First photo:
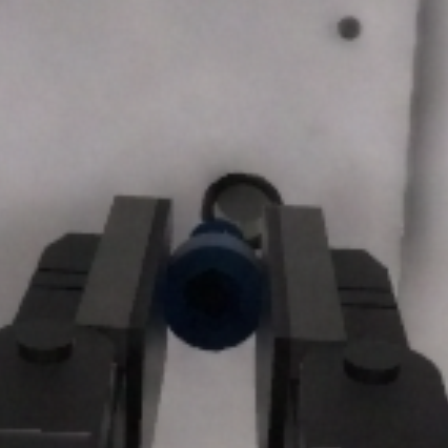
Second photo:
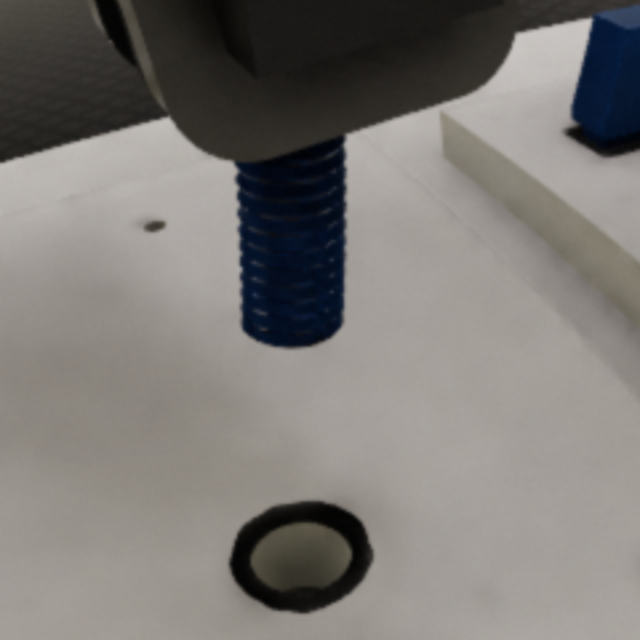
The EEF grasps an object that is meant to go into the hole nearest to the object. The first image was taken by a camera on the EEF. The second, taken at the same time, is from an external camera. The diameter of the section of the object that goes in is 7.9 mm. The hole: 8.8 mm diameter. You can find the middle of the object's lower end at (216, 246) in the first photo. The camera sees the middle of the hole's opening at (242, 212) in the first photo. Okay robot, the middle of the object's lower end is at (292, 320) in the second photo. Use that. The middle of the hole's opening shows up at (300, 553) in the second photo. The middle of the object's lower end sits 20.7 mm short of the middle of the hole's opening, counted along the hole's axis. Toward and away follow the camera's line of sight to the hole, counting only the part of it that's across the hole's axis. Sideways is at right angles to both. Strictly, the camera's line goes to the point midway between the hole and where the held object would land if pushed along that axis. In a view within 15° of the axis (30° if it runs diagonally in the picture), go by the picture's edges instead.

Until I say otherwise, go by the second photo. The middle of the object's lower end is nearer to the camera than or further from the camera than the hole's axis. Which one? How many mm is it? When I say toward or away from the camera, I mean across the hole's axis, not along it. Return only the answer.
4 mm further

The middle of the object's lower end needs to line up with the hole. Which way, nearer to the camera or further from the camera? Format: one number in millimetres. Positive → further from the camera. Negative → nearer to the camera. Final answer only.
-4

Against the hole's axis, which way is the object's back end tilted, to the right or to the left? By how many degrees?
7° right
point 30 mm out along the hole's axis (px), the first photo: (238, 283)
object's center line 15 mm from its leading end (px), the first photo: (214, 272)
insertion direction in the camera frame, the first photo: [0.05, -0.17, 0.98]
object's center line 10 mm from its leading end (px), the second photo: (291, 196)
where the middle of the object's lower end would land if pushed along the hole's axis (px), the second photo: (307, 523)
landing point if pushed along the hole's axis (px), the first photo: (221, 201)
